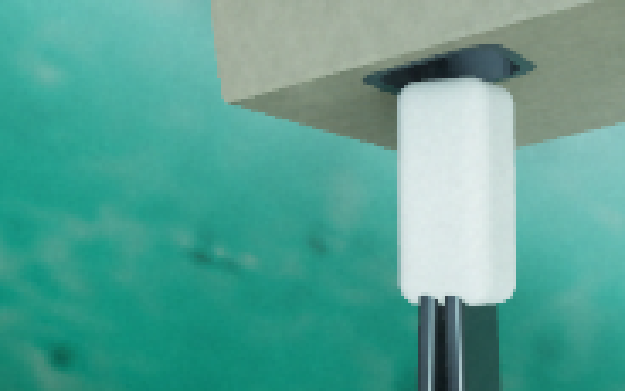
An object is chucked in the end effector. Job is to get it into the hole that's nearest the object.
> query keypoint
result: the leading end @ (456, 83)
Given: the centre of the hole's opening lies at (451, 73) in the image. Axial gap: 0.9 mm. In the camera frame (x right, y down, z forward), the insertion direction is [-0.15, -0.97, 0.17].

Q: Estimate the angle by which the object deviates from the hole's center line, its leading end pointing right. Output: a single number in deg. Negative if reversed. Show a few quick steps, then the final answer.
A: Leading end at (456, 83)
20 mm back along its center line: (459, 315)
If it were straight, that would be at (493, 312)
The difference has a component of 34.9 px left
At about 11.82 px/mm, that's 34.9 / 11.82 = 3.0 mm
Its tail end leans asin(3.0 / 20) = 9° that way, so its leading end points right
Answer: 9
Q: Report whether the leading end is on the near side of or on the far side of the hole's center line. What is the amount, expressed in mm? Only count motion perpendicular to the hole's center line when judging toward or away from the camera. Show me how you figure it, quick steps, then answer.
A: Leading end at (456, 83), hole at (451, 73)
Gap along the axis ≈ 0.9 mm
Pushed straight in, it lands at (454, 73)
Its miss has a component of 0.3 px to the near side
Scale that way ≈ 2.98 px/mm
Offset = 0.3 / 2.98 = 0.1 mm
Answer: near side, 0.1 mm
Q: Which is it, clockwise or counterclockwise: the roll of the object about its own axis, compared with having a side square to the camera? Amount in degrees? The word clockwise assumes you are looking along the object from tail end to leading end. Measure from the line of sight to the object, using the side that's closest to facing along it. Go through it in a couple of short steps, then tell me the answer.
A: Across its leading end, its midline runs from (413, 86) to (500, 79)
Square to the camera, that would run from (408, 84) to (504, 82)
So it's rolled about 24° counterclockwise
Answer: counterclockwise, 24°
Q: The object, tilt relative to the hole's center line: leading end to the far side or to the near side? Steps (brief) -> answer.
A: If it were straight, the object would be seen about 76° from end-on
It's seen about 81° from end-on
Its tail end leans 81 - 76 = 5° to the far side, so its leading end points to the near side
Answer: near side
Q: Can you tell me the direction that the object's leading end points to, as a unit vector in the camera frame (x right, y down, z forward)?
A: [-0.01, -1.00, 0.07]
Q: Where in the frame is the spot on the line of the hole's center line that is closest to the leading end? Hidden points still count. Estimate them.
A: (452, 84)
